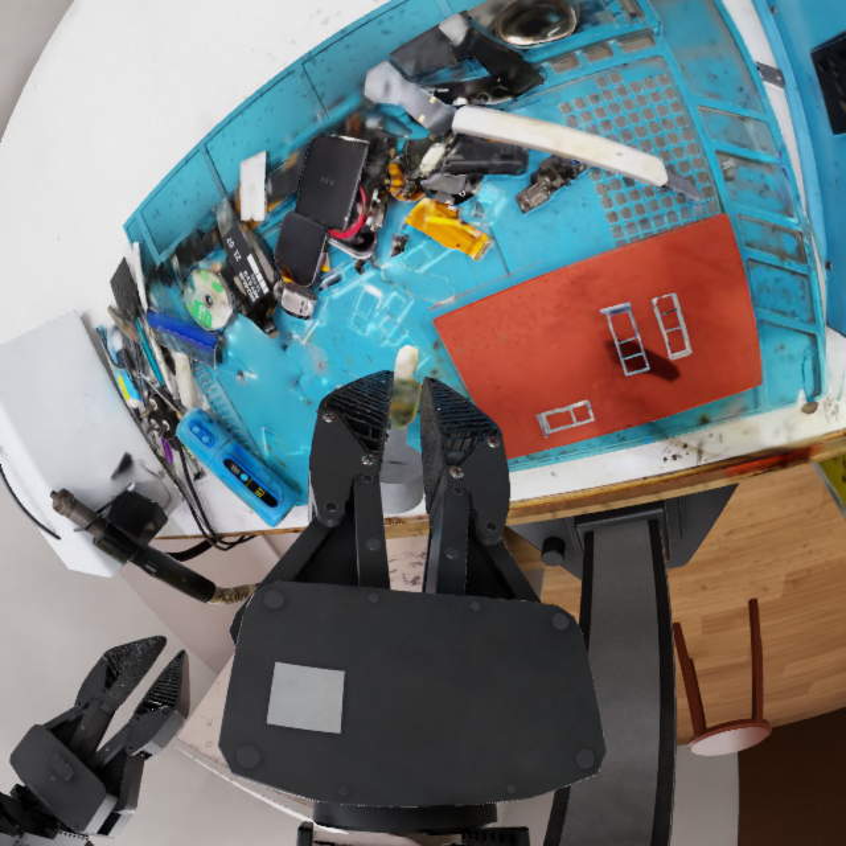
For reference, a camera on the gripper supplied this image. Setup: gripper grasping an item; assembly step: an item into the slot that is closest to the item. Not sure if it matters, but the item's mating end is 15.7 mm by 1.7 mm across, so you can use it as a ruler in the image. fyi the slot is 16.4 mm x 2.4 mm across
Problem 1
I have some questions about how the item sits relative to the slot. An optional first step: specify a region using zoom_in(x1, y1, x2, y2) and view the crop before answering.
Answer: zoom_in(320, 320, 490, 490)
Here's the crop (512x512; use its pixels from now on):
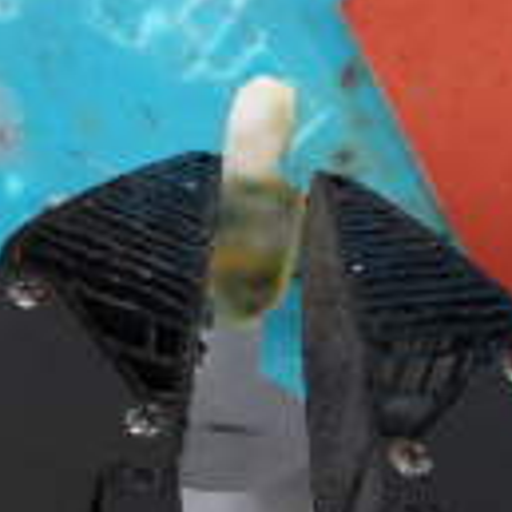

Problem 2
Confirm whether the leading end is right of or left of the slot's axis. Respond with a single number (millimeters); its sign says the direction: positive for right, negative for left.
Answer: +2

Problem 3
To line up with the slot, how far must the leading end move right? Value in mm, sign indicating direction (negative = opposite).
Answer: -2

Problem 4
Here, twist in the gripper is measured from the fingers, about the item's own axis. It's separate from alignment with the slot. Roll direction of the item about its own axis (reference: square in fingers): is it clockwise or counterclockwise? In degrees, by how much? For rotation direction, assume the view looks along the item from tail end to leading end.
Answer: counterclockwise, 1 degree

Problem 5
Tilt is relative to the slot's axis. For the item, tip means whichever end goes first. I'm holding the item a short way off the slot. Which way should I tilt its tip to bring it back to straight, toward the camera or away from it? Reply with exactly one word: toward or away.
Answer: away

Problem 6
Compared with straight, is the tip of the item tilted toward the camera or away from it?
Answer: The tip is tilted 3° toward the camera.
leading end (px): (239, 328)
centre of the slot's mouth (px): (220, 428)
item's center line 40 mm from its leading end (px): (255, 106)
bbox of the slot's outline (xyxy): [173, 420, 266, 435]
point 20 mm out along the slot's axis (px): (225, 333)
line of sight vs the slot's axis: 52 degrees
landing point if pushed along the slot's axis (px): (234, 417)
